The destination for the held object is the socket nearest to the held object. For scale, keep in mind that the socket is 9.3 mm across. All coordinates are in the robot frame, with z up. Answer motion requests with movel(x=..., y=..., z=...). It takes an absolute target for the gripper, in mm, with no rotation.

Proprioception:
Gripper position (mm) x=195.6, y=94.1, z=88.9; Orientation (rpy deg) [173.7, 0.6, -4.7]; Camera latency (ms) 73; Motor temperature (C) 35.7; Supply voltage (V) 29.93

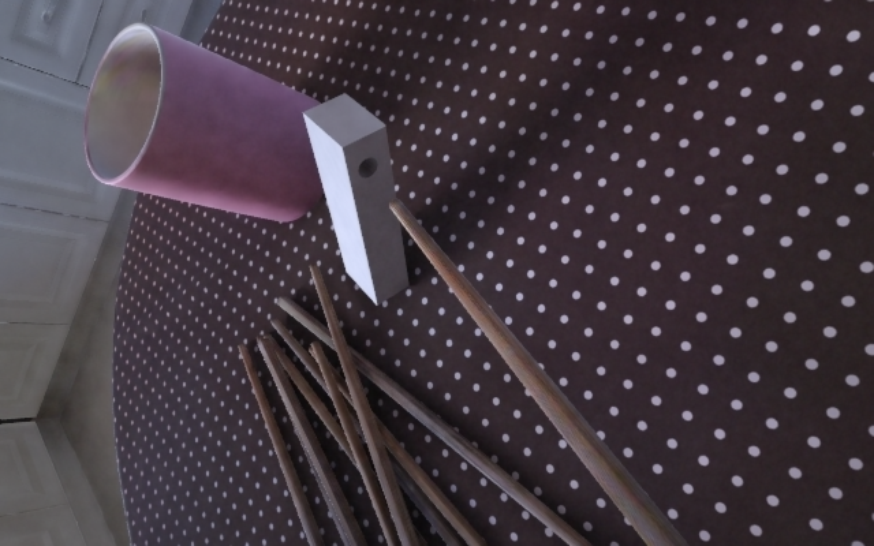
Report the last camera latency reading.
73 ms
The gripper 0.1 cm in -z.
movel(x=195.6, y=94.1, z=87.9)
